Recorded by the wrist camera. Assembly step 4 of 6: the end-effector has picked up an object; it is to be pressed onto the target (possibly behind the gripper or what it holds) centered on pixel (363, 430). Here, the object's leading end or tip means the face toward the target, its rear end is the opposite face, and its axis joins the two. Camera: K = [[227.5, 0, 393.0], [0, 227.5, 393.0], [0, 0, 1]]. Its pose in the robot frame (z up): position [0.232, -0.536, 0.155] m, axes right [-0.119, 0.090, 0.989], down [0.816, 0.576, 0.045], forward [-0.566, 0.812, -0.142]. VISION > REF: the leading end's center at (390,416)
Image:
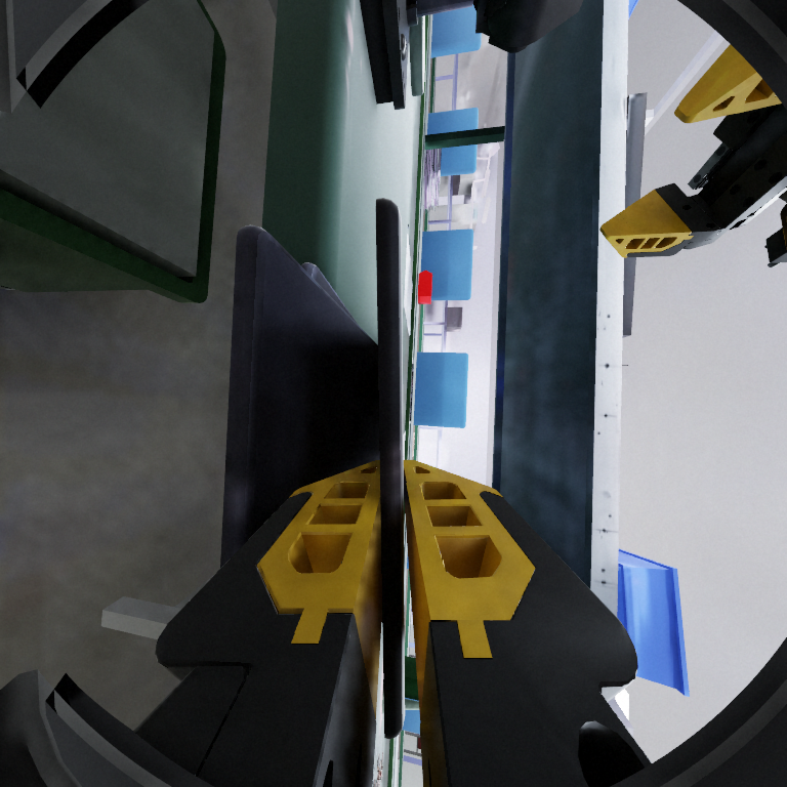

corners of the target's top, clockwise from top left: (263,219), (391,357), (385,476), (236,771)
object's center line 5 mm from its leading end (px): (396,416)
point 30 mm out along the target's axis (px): (401,433)
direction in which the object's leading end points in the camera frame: [-1.00, 0.01, 0.01]
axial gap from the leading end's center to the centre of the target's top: 20.2 mm
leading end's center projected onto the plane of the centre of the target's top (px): (364,414)
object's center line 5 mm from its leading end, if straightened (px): (396,416)

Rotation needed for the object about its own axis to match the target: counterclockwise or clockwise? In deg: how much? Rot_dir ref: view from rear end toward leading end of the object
clockwise, 6°

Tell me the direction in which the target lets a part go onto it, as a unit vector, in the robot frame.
[0.00, 0.00, -1.00]

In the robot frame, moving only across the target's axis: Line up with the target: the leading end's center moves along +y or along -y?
+y

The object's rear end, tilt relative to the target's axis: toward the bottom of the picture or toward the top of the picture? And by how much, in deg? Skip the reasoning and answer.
up, 4°

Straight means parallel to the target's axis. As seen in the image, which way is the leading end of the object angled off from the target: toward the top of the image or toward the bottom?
bottom

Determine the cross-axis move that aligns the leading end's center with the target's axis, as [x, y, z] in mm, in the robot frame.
[11.0, 6.2, 0.0]

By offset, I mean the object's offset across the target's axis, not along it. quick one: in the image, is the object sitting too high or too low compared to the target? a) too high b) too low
a

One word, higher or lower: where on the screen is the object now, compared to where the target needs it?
higher

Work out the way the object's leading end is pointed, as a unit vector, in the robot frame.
[0.12, -0.08, -0.99]

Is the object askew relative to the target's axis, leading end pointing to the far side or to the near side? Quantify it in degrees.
near side, 7°

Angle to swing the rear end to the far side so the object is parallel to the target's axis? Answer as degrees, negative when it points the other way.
-7
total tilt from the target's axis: 8°
